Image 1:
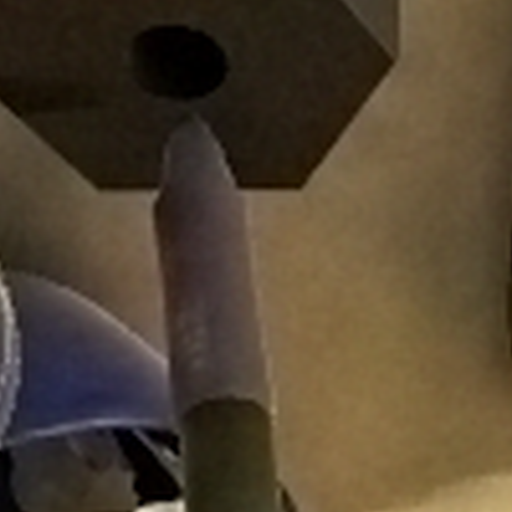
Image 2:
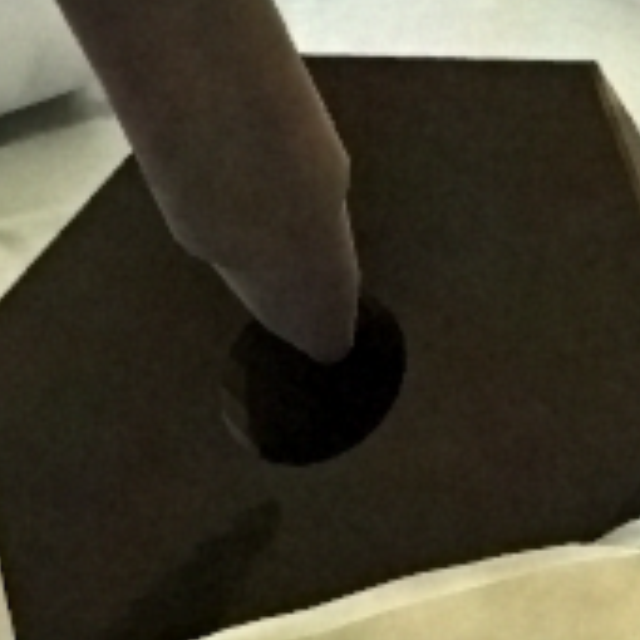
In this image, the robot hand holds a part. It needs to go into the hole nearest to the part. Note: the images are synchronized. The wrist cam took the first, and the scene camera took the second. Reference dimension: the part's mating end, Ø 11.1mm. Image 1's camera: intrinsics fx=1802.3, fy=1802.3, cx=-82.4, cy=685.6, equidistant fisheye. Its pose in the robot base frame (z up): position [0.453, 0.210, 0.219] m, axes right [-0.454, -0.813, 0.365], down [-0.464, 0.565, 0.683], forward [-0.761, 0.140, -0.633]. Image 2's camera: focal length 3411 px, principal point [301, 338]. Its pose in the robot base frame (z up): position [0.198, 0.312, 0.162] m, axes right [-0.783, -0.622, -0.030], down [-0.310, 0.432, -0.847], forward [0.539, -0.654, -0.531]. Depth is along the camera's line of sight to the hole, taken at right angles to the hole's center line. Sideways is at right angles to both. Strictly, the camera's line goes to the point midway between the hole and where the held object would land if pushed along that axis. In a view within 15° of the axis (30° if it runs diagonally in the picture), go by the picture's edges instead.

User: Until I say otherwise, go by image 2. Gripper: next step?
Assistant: Swing the part's tail end 10° to the left and 3° toward the viewer, pivoting on its leading end. Shift the part 2.1 mm to the left and 3.6 mm away from the viewer. Then push it straight in.
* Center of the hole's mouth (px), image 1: [176, 63]
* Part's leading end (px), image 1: [188, 118]
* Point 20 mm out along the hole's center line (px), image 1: [161, 179]
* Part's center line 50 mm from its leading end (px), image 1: [226, 441]
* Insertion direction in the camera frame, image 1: [0.17, -0.88, 0.43]
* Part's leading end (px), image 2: [332, 346]
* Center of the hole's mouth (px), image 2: [311, 373]
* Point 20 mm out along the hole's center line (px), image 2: [181, 226]
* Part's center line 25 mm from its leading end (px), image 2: [211, 91]
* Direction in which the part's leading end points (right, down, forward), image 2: [0.28, 0.57, 0.77]
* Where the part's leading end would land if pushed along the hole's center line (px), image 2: [367, 387]
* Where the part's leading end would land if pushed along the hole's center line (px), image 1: [192, 85]
